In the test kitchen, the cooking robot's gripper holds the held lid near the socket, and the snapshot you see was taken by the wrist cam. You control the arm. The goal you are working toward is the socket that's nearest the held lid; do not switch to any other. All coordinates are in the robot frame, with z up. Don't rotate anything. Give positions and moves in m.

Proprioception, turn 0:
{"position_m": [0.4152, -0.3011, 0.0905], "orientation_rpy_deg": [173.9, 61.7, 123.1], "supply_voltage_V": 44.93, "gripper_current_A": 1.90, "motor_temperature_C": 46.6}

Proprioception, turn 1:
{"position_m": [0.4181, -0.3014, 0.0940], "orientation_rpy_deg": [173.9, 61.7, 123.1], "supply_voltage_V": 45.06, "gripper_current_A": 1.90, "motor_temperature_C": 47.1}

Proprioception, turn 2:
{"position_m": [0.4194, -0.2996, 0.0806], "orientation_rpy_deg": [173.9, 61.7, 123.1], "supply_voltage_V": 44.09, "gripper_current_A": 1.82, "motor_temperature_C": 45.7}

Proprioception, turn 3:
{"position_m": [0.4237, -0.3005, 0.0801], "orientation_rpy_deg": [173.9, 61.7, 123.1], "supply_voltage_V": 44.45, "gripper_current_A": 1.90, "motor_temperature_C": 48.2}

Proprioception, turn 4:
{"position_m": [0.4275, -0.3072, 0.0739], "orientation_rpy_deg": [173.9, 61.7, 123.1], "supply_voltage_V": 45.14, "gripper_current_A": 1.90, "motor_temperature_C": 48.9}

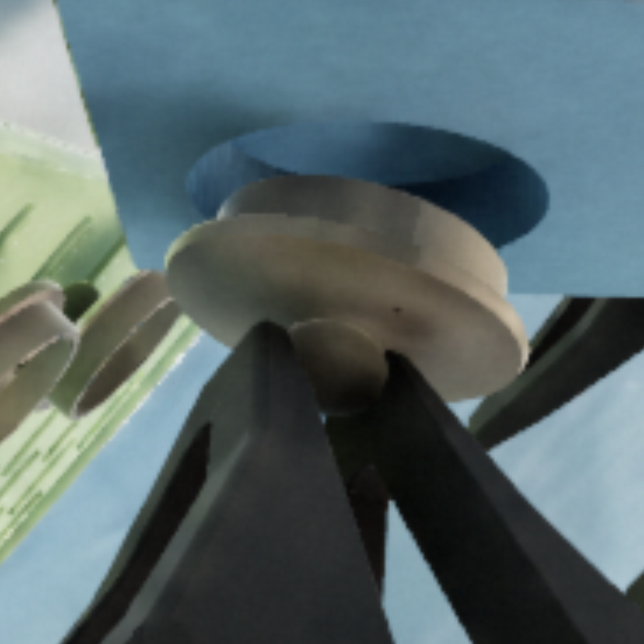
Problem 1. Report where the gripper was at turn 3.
[0.4237, -0.3005, 0.0801]
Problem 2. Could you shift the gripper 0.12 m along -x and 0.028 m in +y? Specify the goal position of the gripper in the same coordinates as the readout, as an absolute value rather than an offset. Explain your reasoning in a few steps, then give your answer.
Now at [0.4275, -0.3072, 0.0739]
Move by [-0.1200, 0.0280, 0.0000]
x: 0.4275 - 0.1200 = 0.3075
y: -0.3072 + 0.0280 = -0.2792
z: 0.0739 + 0.0000 = 0.0739
Final answer: [0.3075, -0.2792, 0.0739]
